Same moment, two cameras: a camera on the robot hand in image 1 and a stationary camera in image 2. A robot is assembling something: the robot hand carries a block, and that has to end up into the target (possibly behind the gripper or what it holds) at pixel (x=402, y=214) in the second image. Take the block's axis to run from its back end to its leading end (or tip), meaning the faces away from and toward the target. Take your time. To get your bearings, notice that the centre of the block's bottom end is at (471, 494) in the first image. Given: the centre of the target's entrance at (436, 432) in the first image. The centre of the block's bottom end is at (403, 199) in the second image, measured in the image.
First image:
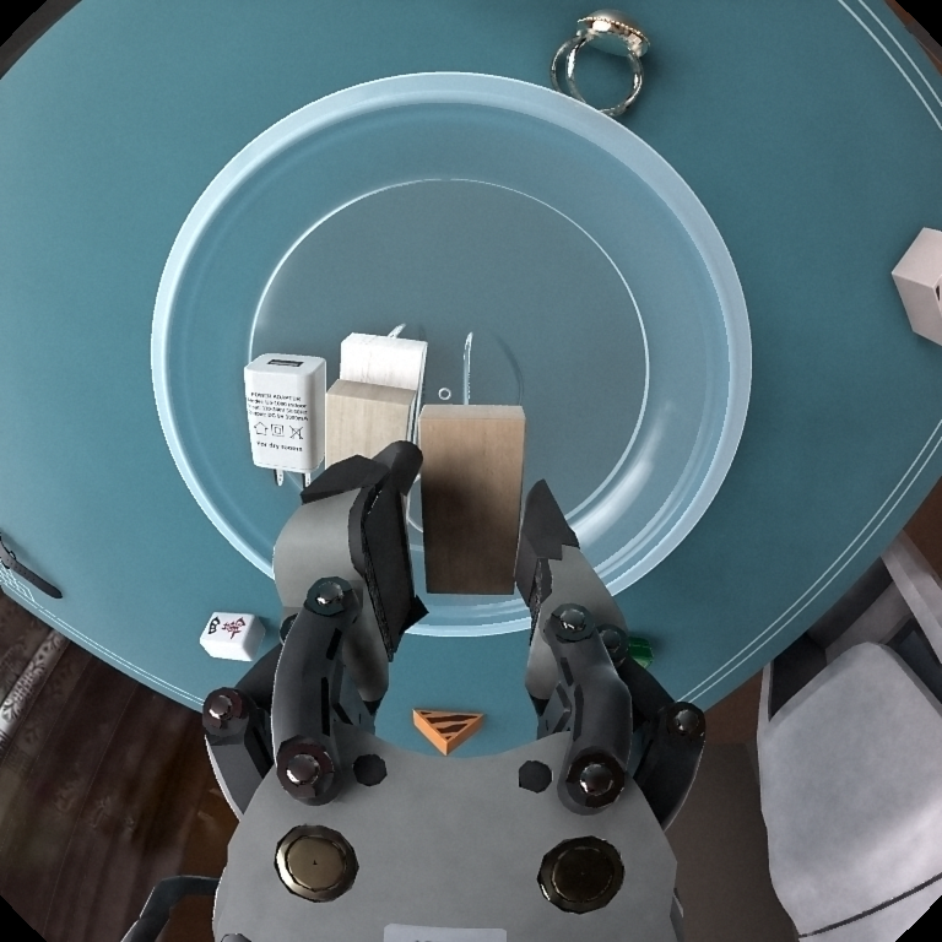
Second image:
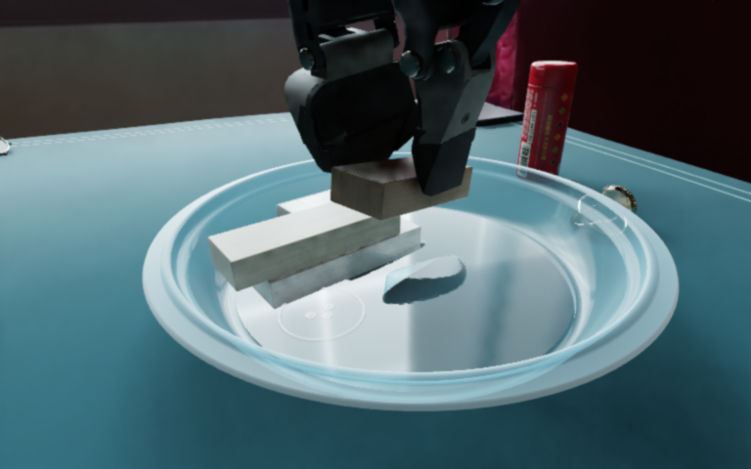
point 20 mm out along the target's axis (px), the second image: (402, 176)
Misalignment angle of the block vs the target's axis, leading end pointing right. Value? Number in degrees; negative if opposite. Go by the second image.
-5
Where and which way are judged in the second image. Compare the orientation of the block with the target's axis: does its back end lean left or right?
right
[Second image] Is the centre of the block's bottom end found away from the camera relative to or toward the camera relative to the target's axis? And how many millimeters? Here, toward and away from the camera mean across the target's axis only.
toward, 18.7 mm
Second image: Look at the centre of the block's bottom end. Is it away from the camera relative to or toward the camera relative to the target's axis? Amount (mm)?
toward, 18.7 mm
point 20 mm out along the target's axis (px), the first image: (430, 463)
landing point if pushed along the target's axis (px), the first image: (472, 468)
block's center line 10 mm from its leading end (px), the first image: (471, 510)
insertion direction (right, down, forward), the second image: [0.01, 0.89, 0.45]
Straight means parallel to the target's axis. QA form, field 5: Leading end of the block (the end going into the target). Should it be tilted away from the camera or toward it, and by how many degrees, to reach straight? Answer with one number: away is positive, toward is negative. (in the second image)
6°
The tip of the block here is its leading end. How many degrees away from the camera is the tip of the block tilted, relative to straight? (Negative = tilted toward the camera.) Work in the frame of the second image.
-6°
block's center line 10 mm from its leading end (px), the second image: (405, 176)
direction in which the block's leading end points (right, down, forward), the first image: [0.02, -0.41, 0.91]
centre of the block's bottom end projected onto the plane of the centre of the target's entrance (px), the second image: (402, 231)
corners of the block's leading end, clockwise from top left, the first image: (424, 403), (521, 405), (511, 569), (430, 568)
